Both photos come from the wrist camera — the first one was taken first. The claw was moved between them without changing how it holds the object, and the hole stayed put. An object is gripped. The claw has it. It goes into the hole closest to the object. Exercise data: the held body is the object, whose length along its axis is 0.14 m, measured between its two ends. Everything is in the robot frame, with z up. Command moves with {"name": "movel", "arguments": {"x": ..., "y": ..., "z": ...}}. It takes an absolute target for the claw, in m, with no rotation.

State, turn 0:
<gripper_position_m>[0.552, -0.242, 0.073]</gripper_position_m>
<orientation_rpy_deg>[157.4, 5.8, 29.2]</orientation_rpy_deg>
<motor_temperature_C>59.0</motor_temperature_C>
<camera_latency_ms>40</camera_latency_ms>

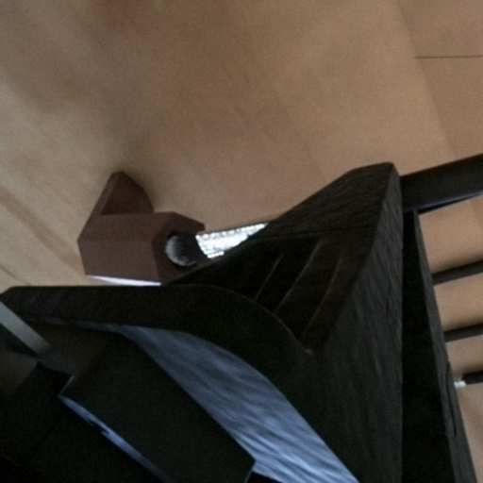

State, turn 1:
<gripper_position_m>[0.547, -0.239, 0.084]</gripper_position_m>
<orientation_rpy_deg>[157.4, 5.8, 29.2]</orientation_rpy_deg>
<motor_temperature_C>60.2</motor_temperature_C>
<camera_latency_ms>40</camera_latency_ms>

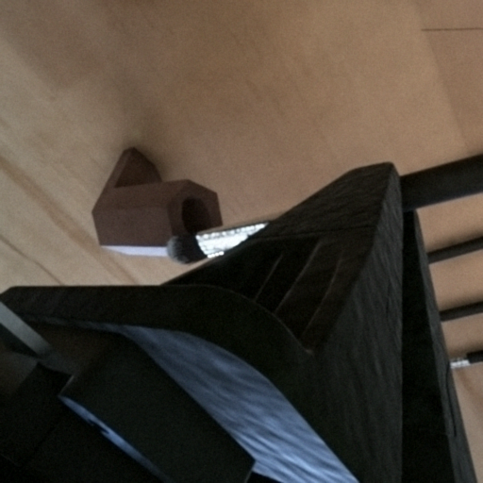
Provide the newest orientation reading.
[157.4, 5.8, 29.2]
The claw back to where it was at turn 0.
{"name": "movel", "arguments": {"x": 0.552, "y": -0.242, "z": 0.073}}
